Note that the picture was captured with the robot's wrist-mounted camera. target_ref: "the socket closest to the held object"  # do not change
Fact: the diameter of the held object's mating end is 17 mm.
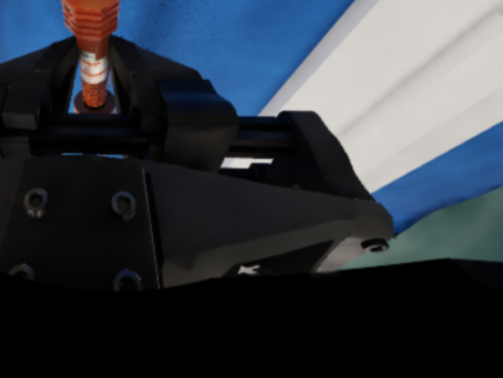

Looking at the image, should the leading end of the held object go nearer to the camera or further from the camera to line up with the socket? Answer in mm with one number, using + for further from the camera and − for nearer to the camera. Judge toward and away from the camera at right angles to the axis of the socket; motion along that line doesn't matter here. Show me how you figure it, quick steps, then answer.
Leading end at x=94, y=96, socket at x=94, y=101
Gap along the axis ≈ 4.3 mm
Pushed straight in, it lands at x=94, y=100
Its miss has a component of 0.6 px further from the camera
Scale that way ≈ 1.0 px/mm
Offset = 0.6 / 1.0 = 0.6 mm
Final answer: -0.6

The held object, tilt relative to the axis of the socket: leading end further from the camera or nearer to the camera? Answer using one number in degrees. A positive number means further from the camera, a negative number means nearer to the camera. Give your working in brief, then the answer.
Leading end at x=94, y=96
50 mm back along its center line: x=93, y=62
If it were straight, that would be at x=94, y=44
The difference has a component of 15.2 px nearer to the camera
At about 1.02 px/mm, that's 15.2 / 1.02 = 14.9 mm
Its back end leans asin(14.9 / 50) = 17° that way, so its leading end points further from the camera
Final answer: 17
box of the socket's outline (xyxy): [82, 92, 106, 110]
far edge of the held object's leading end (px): x=94, y=86
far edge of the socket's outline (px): x=94, y=92
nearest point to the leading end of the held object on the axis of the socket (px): x=94, y=97
